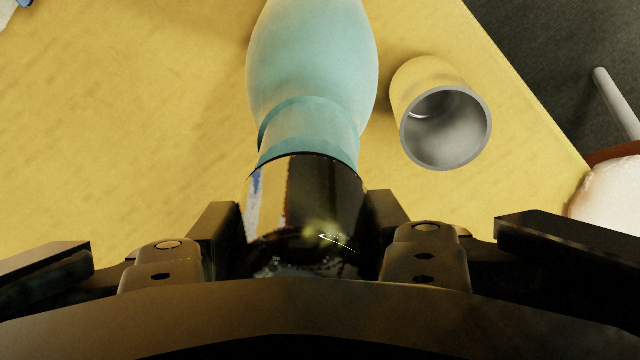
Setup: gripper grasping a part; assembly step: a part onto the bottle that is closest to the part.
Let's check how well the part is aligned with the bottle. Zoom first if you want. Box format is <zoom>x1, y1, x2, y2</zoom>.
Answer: <zoom>200, 70, 400, 270</zoom>
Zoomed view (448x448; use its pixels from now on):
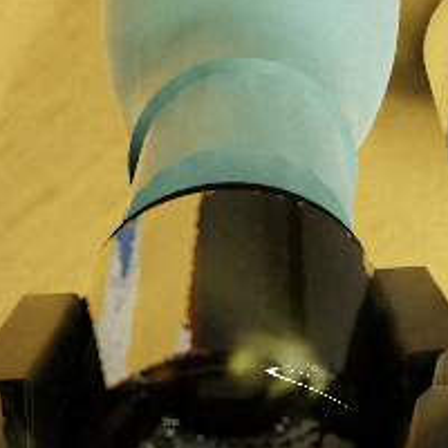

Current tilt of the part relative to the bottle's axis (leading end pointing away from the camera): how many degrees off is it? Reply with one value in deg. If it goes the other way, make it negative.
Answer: -7

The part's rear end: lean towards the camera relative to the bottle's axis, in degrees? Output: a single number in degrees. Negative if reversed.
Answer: -7

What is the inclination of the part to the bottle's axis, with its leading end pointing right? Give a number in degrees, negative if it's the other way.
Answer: -1
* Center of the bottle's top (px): (236, 258)
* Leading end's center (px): (233, 303)
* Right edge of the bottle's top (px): (356, 264)
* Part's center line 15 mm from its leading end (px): (231, 381)
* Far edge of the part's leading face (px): (227, 411)
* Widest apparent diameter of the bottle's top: 239 px
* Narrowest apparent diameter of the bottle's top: 211 px
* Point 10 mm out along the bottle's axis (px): (234, 294)
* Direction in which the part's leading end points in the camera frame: [-0.01, -0.57, 0.82]
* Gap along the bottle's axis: 12.6 mm
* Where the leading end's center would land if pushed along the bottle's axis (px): (235, 256)
